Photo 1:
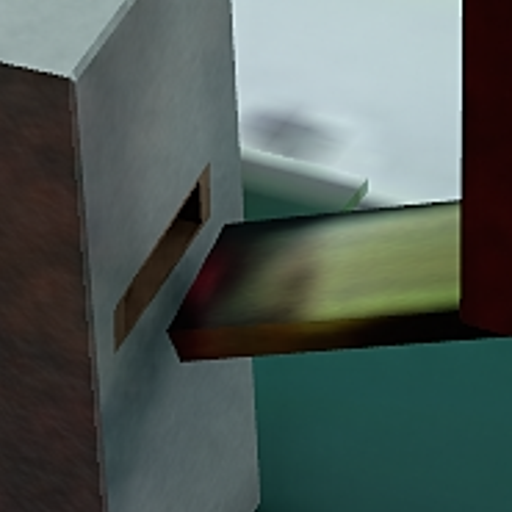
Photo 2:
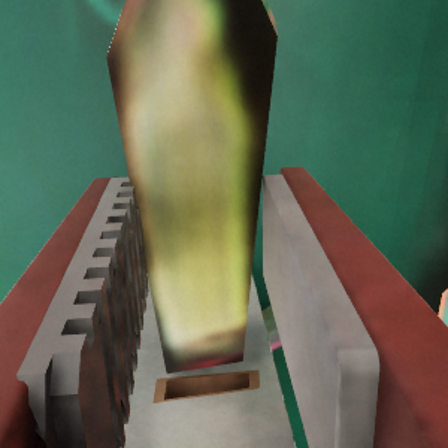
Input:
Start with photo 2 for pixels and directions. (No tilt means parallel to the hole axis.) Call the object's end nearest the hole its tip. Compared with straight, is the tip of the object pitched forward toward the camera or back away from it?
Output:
The tip is pitched back away from the camera.
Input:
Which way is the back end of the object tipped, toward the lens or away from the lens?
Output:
Toward the lens
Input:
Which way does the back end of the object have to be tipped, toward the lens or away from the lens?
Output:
Away from the lens
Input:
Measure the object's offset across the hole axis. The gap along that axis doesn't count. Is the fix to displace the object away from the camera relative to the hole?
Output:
No
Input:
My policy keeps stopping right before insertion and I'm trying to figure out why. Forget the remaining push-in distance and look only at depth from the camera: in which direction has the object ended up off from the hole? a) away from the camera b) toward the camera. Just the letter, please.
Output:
a
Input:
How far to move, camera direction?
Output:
3.9 mm toward the camera.
